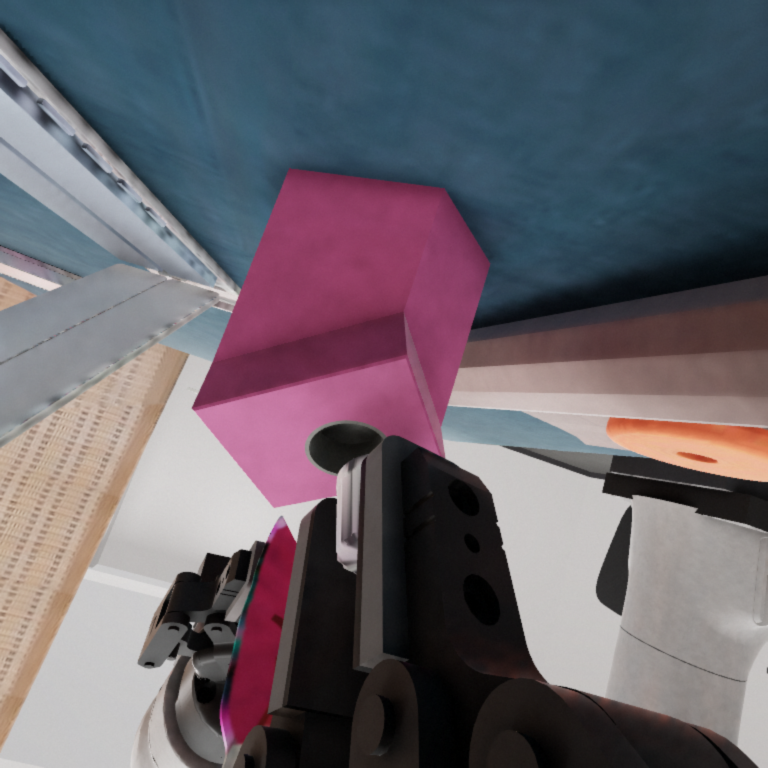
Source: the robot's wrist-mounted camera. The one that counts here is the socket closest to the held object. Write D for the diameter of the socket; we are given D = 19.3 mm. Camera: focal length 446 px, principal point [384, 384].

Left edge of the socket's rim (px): [309, 449]
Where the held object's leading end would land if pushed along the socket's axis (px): [376, 433]
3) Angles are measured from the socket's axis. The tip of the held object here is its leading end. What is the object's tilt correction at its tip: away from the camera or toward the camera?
The tip needs 4.6° toward the camera.
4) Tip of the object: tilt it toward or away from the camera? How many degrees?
Toward, 4.6°
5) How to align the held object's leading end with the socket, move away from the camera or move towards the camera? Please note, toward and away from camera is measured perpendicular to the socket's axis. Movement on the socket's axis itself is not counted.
Away
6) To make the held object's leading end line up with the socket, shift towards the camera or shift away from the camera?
Away
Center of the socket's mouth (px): [348, 450]
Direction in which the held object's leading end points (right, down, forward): [-0.03, -0.59, 0.81]
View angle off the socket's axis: 49.4°
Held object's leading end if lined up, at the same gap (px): [345, 499]
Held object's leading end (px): [376, 481]
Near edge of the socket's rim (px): [348, 423]
